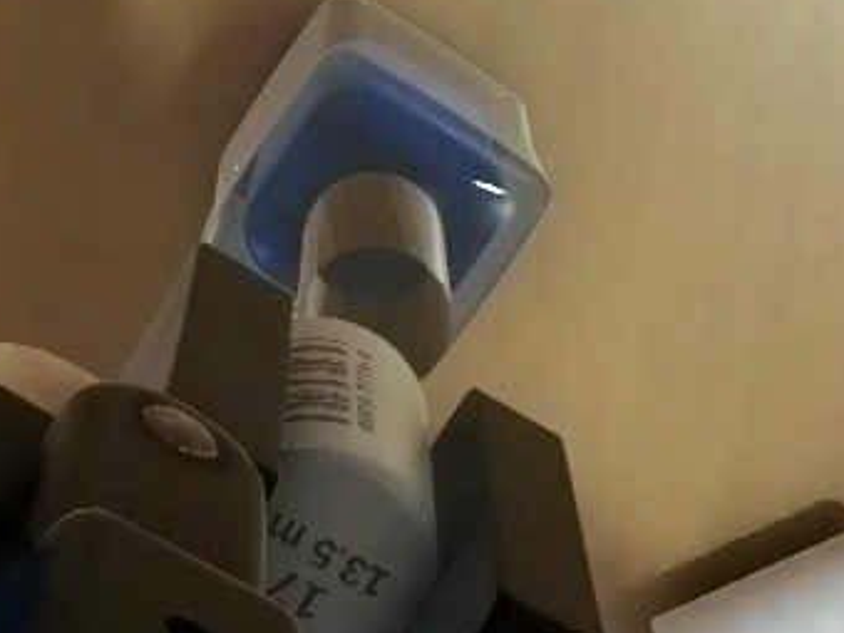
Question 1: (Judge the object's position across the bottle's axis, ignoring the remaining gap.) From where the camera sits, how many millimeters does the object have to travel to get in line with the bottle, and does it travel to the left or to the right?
4.6 mm, to the right

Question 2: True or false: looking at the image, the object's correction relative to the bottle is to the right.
True

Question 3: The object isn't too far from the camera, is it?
Yes, it is.

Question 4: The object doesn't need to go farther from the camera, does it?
No, it doesn't.
